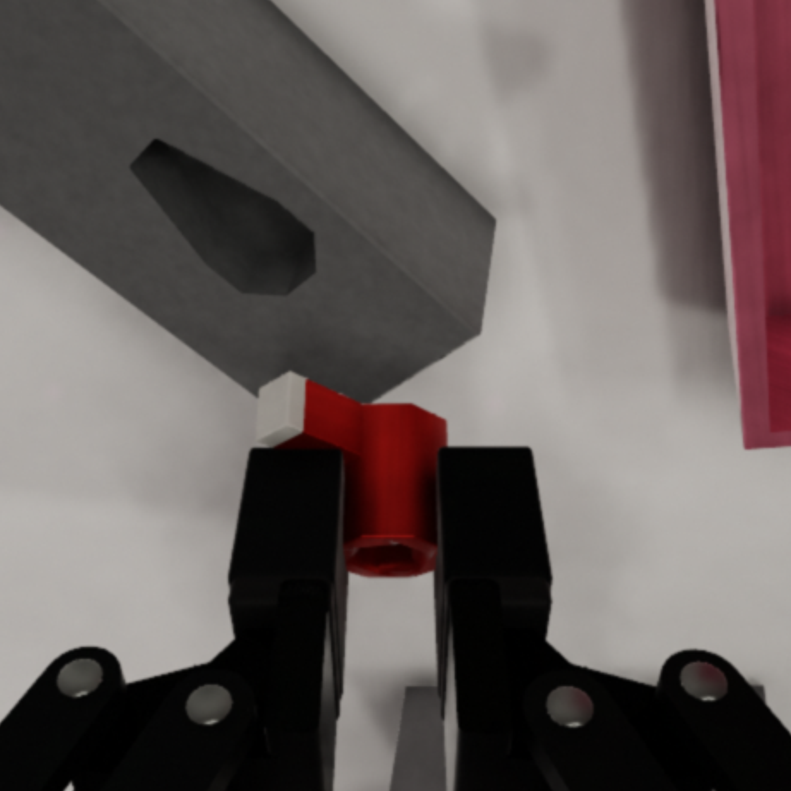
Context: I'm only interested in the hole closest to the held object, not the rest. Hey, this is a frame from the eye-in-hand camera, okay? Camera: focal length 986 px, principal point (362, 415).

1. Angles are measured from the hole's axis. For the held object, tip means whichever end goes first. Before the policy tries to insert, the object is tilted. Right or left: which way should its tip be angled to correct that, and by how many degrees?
Right, 13.2 degrees
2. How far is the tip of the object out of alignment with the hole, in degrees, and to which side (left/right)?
13.2 degrees, left
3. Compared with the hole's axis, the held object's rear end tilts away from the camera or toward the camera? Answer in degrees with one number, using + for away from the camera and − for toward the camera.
13.1
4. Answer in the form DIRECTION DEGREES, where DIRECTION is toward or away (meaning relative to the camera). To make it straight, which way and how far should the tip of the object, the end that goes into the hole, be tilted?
away 13.1
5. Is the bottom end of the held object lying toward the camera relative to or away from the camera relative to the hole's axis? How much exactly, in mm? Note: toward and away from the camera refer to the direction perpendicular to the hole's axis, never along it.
Away, 2.3 mm
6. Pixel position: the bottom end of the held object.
(355, 414)
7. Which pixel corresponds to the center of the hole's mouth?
(224, 221)
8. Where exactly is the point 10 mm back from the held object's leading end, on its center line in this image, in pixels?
(353, 504)
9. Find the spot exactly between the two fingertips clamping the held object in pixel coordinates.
(389, 496)
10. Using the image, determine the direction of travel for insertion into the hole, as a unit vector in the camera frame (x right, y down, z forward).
[0.17, -0.71, 0.68]
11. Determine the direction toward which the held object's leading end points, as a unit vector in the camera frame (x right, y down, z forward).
[0.01, -0.89, 0.46]
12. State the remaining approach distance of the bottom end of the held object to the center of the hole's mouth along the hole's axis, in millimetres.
19.2 mm
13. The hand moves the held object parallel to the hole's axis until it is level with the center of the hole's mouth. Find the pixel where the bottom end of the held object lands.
(384, 296)
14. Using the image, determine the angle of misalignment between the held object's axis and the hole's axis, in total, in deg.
18.5 degrees
